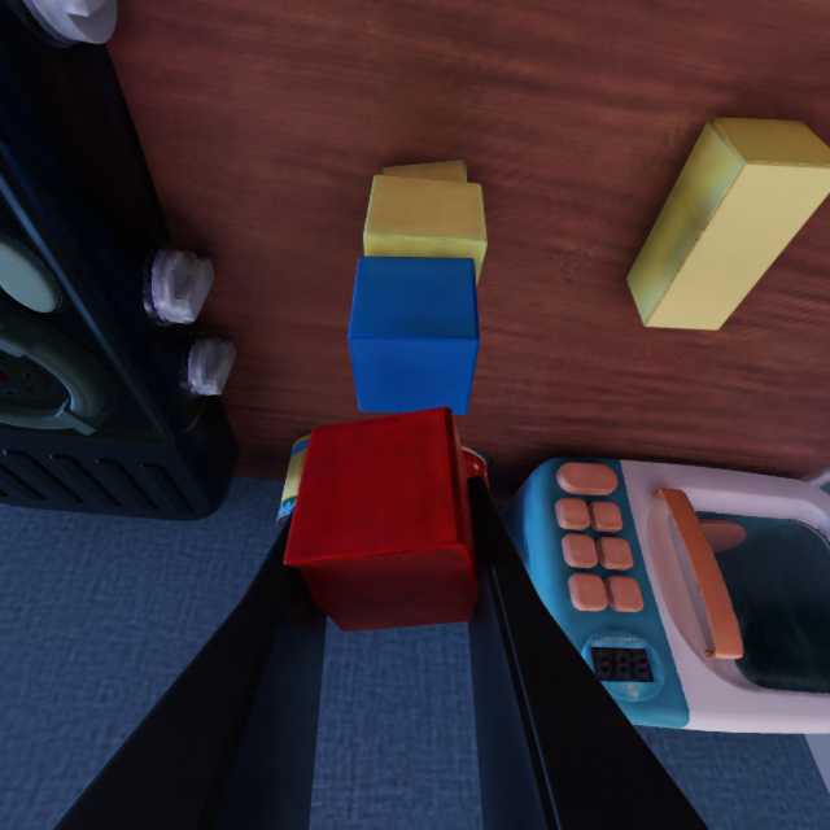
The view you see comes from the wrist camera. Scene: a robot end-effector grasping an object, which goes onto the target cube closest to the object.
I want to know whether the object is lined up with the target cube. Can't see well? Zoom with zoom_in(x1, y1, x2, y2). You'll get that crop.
zoom_in(60, 300, 540, 780)
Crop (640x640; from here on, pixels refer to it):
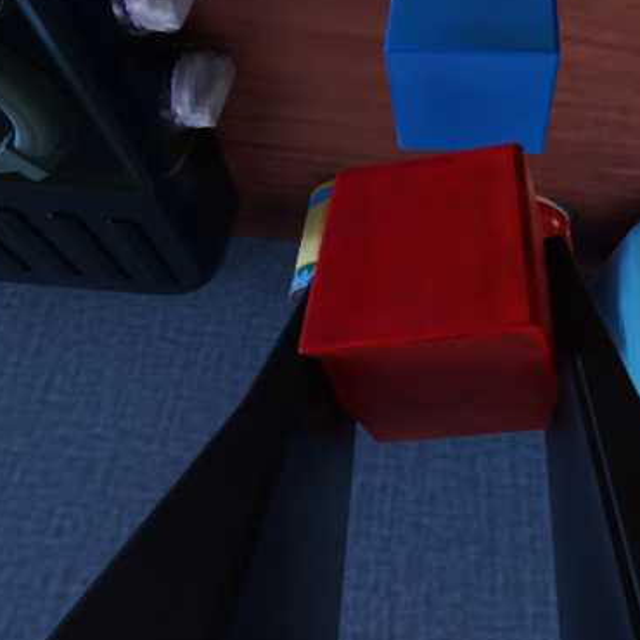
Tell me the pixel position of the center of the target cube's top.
(471, 108)
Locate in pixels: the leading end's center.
(449, 217)
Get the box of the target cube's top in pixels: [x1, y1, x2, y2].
[380, 47, 563, 156]
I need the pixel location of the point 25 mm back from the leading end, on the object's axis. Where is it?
(444, 362)
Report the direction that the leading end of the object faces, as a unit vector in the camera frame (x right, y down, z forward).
[0.00, -0.71, 0.71]
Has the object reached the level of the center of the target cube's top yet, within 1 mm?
no
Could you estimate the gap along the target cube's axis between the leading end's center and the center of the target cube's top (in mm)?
20.7 mm
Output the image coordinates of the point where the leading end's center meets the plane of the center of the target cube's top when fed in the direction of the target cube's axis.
(456, 118)
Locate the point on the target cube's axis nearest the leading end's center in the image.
(466, 208)
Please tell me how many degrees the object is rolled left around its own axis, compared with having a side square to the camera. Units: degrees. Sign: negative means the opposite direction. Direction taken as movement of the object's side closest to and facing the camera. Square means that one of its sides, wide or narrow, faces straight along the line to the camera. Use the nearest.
16
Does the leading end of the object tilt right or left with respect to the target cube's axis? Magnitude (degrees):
left, 2°
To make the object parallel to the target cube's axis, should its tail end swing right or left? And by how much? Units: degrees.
left, 2°
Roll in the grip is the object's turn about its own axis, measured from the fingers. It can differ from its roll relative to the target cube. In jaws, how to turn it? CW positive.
+13°
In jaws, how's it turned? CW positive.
-13°
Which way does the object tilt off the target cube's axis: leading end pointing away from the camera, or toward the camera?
away
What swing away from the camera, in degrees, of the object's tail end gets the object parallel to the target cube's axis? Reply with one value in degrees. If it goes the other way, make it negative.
10
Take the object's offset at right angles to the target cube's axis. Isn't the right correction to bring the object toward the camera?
Yes
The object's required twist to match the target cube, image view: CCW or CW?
CW
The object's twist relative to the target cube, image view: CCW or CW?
CCW
